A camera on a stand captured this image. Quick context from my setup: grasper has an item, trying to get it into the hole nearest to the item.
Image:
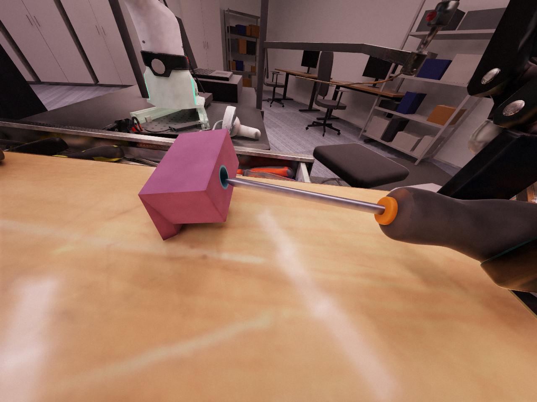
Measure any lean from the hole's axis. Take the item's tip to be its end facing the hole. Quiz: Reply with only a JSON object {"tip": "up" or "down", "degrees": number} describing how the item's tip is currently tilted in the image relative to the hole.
{"tip": "up", "degrees": 15}
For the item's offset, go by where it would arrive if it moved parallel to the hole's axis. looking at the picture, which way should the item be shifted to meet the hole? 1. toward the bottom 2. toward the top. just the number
2
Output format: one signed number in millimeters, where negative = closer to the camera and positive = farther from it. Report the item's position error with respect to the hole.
-2.6
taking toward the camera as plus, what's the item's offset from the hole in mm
+2.6 mm
